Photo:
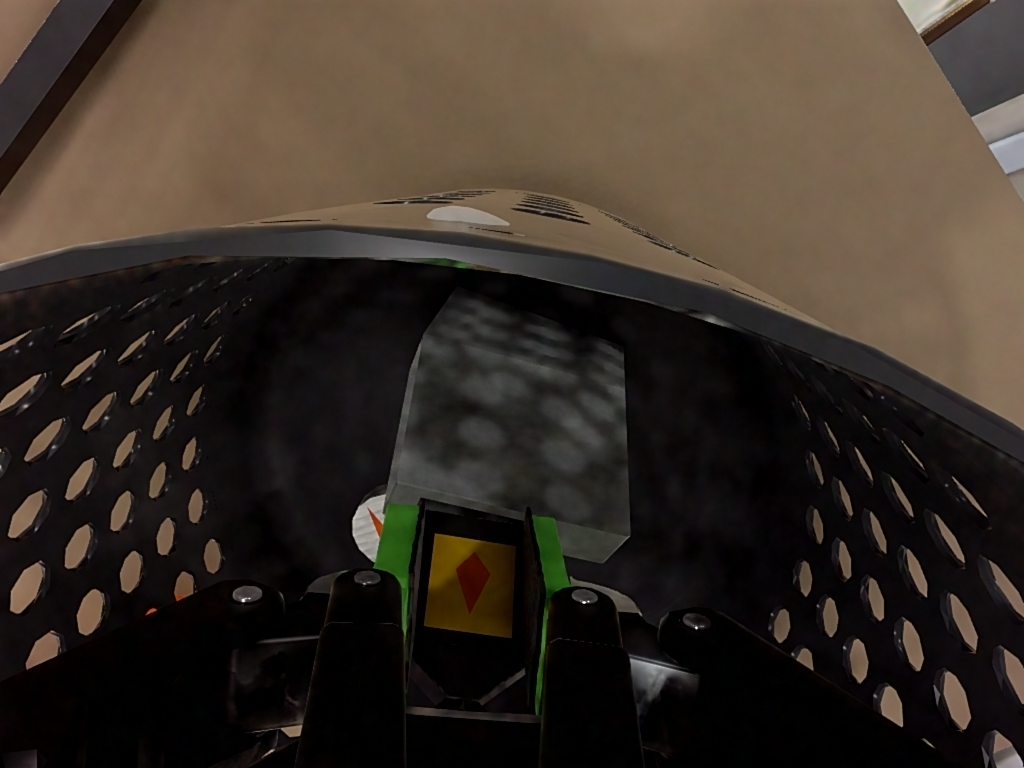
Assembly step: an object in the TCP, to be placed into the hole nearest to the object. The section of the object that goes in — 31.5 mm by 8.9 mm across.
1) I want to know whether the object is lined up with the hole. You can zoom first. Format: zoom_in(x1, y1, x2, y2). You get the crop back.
zoom_in(290, 280, 680, 670)
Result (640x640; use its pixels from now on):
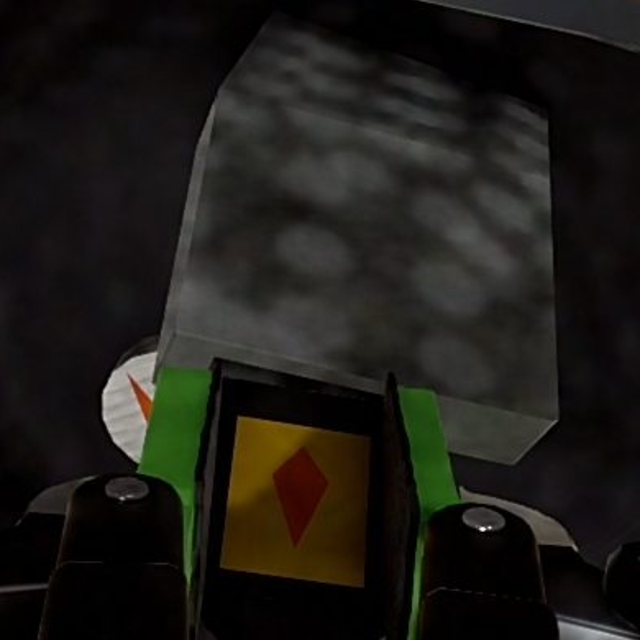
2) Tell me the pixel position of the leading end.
(302, 402)
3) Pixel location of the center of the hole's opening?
(305, 393)
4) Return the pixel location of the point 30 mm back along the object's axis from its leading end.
(285, 605)
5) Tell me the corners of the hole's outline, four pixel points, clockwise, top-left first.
(214, 356), (411, 401), (390, 428), (199, 385)
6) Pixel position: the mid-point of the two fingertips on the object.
(301, 459)
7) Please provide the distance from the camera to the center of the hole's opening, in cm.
20.6 cm
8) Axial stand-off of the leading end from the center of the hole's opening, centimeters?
0.96 cm
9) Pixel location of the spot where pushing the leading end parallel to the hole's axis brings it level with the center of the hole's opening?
(308, 345)
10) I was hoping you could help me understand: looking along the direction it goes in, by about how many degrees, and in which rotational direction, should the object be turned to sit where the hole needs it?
5° clockwise
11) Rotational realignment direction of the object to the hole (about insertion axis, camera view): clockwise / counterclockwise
clockwise
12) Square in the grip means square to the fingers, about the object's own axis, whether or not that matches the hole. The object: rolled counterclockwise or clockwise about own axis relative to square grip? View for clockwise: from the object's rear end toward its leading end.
clockwise
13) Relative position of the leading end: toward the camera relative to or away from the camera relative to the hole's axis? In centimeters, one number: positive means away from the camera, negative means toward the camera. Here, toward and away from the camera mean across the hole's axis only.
-1.43
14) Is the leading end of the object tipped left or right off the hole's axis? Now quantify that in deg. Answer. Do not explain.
left, 1 degree
